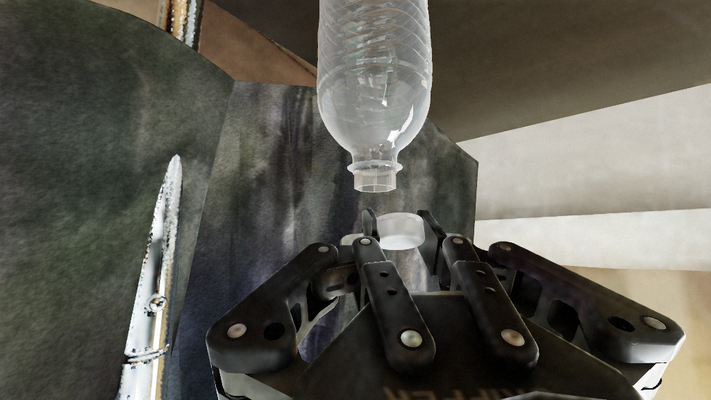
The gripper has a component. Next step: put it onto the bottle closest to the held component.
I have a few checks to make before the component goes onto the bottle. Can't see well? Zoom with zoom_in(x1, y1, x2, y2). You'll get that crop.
zoom_in(320, 160, 450, 290)
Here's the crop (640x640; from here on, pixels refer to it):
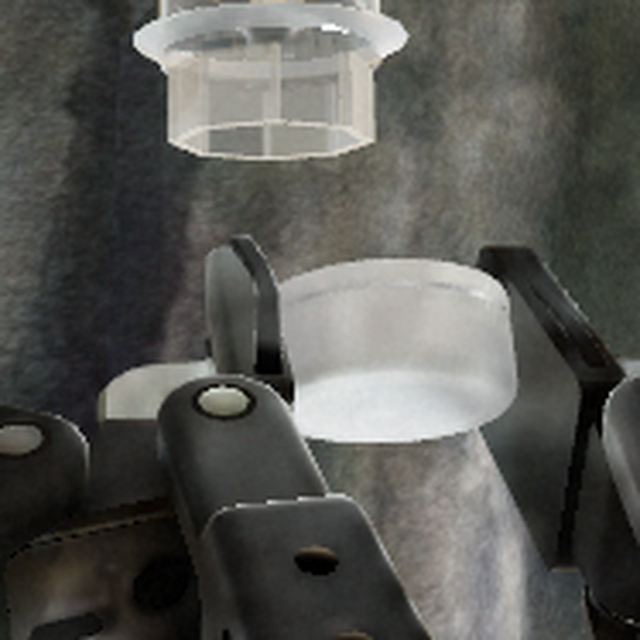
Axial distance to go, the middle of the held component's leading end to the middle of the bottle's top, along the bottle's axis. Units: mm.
18.7 mm
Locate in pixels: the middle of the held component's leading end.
x=380, y=308
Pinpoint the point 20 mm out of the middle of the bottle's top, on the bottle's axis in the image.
x=274, y=317
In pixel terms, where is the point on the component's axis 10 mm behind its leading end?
x=387, y=391
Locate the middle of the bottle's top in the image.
x=272, y=142
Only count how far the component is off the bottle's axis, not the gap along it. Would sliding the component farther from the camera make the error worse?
Yes
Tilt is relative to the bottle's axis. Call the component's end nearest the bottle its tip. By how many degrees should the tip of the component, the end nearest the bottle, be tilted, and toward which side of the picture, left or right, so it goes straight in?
2° to the right
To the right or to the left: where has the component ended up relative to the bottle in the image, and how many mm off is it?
To the right, 12.0 mm
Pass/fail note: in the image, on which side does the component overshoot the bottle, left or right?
Right
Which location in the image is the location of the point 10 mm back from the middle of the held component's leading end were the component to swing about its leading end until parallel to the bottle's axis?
x=382, y=395
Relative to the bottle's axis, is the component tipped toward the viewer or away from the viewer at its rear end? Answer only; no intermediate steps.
Toward
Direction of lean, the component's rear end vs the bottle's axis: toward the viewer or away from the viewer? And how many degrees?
17° toward
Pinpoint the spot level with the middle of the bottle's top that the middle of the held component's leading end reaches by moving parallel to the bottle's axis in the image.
x=376, y=149
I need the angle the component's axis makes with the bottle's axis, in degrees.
18
